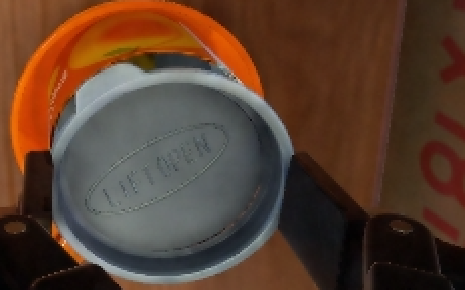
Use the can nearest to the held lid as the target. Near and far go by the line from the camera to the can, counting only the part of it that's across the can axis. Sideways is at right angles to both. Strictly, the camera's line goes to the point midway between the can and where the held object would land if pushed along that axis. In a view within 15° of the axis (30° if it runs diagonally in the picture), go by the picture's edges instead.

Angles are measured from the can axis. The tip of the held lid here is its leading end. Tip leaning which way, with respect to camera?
Toward the camera.
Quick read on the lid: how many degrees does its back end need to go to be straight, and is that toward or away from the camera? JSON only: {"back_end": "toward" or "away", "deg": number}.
{"back_end": "toward", "deg": 4}
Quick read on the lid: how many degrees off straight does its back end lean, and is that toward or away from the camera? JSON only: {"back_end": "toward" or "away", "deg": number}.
{"back_end": "away", "deg": 4}
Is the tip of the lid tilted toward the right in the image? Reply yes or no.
yes
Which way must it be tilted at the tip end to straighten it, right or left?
left
